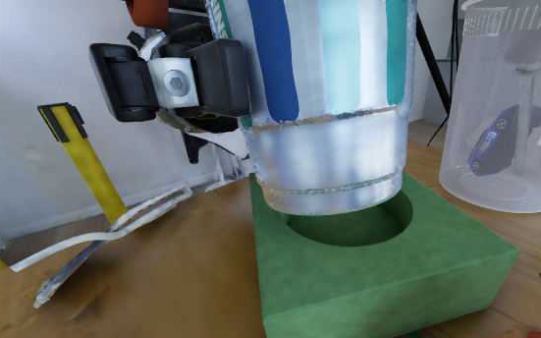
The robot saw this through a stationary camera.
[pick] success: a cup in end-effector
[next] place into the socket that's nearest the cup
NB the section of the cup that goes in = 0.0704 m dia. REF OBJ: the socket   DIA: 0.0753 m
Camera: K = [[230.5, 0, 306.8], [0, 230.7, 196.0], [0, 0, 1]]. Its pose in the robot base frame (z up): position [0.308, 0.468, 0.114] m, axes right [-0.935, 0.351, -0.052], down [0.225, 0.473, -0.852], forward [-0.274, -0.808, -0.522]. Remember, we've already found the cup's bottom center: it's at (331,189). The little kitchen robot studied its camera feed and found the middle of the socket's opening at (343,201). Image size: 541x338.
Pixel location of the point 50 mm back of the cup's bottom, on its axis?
(317,79)
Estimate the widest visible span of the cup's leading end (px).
137 px
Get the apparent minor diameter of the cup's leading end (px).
42 px
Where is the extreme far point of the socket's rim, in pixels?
(343,172)
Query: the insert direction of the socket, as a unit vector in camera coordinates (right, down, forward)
[0.05, 0.85, 0.52]
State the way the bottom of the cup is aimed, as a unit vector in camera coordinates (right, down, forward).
[0.15, 0.94, 0.31]
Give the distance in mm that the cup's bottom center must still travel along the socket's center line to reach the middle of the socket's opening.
16.2 mm
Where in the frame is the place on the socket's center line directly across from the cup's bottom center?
(344,176)
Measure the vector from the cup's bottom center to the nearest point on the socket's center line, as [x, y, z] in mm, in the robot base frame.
[-12.9, -9.8, 0.0]
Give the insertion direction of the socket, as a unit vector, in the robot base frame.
[0.00, 0.00, -1.00]
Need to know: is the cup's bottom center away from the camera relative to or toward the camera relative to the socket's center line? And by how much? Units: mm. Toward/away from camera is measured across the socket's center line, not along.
toward, 14.7 mm
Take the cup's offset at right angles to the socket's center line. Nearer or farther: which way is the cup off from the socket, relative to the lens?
Nearer
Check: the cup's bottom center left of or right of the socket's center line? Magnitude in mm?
left, 6.9 mm
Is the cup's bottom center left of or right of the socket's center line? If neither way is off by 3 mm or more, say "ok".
left
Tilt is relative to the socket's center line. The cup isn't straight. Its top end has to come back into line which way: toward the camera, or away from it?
toward
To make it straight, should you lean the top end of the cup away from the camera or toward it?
toward
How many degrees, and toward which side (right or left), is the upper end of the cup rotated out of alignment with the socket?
7° to the left
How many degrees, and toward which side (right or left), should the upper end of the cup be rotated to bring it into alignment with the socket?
7° to the right
